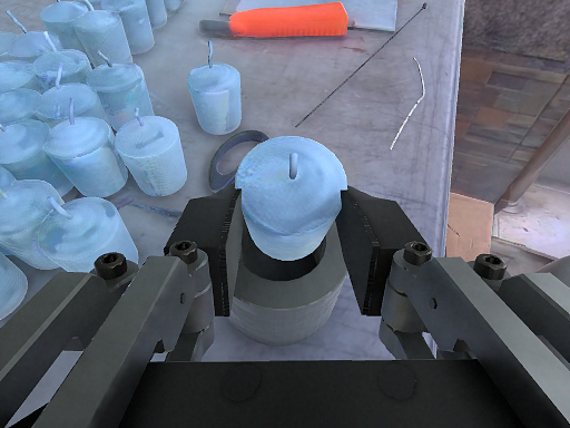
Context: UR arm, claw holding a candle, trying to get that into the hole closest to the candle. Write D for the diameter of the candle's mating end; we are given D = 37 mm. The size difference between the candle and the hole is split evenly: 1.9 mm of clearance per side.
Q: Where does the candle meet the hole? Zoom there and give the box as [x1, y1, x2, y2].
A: [150, 110, 420, 380]
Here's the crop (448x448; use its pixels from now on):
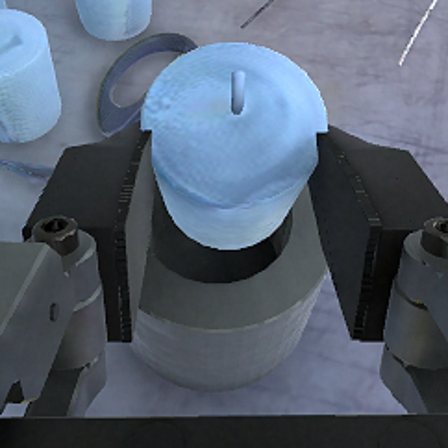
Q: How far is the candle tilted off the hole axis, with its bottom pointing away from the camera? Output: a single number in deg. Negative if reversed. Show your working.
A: If it were straight, the candle would be seen about 33° from end-on
It's seen about 21° from end-on
Its upper end leans 33 - 21 = 12° closer to the camera, so its bottom points farther from the camera
Final answer: 12
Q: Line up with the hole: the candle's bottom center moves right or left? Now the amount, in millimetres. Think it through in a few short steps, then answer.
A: Bottom at (227, 190), hole at (216, 213)
Gap along the axis ≈ 4.1 mm
Pushed straight in, it lands at (227, 199)
Its miss has a component of 9.6 px right
Scale that way ≈ 3.69 px/mm
Offset = 9.6 / 3.69 = 2.6 mm
Final answer: Left, 2.6 mm
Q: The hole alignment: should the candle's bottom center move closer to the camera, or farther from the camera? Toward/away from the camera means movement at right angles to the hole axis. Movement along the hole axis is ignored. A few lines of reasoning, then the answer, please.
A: Bottom at (227, 190), hole at (216, 213)
Gap along the axis ≈ 4.1 mm
Pushed straight in, it lands at (227, 199)
Its miss has a component of 14.4 px farther from the camera
Scale that way ≈ 3.15 px/mm
Offset = 14.4 / 3.15 = 4.6 mm
Final answer: Closer
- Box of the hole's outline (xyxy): [139, 152, 293, 283]
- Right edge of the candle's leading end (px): (289, 194)
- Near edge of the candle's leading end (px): (224, 251)
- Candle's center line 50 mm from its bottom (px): (237, 93)
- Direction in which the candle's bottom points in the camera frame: [-0.03, 0.39, 0.92]
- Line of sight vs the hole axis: 31 degrees
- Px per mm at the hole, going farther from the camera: 3.2
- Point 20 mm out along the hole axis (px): (218, 169)
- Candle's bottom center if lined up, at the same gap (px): (217, 204)
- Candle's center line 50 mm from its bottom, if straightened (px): (236, 50)
